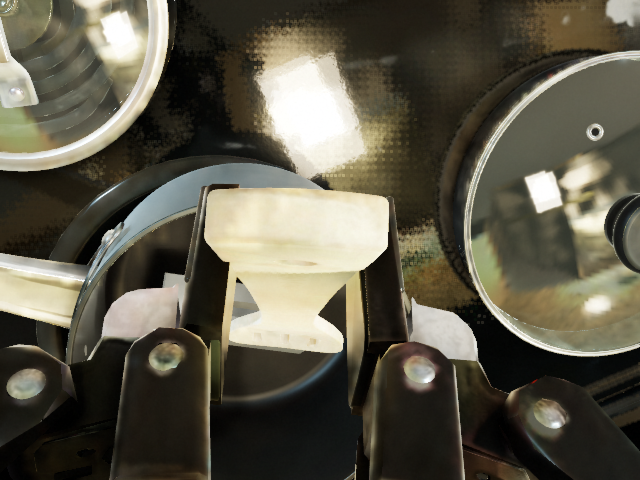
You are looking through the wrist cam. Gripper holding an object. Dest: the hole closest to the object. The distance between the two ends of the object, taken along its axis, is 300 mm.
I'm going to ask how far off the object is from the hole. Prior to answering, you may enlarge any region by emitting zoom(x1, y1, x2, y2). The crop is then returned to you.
zoom(40, 90, 430, 480)
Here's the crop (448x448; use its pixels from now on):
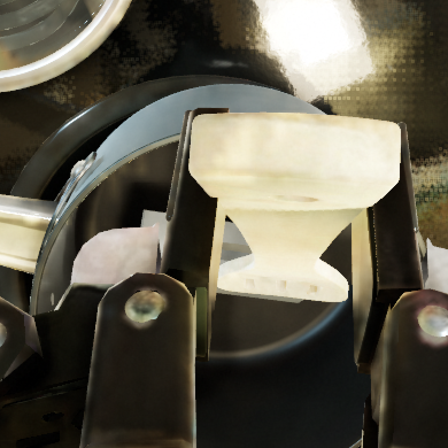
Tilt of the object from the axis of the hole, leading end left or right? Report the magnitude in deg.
9 degrees right
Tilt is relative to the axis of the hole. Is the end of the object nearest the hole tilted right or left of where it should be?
right
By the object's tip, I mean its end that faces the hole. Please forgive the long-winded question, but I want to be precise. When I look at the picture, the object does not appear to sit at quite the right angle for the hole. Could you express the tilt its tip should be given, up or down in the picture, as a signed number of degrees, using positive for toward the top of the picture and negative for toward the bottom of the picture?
-3°
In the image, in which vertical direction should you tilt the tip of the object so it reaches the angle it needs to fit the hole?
Down
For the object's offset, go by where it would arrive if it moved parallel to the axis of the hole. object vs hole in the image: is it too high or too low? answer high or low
low
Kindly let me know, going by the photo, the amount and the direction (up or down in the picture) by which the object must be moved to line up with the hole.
Up, 18 mm
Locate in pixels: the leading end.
[280, 290]
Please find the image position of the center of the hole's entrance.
[239, 253]
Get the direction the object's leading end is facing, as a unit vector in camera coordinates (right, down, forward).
[-0.06, 0.21, 0.98]
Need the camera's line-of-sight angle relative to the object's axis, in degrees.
4
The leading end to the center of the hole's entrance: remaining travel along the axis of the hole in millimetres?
Hard to tell when looking along the axis: about 0 to 12 mm. A look from the side would help.
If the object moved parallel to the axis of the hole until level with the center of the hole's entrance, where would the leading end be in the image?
[279, 291]
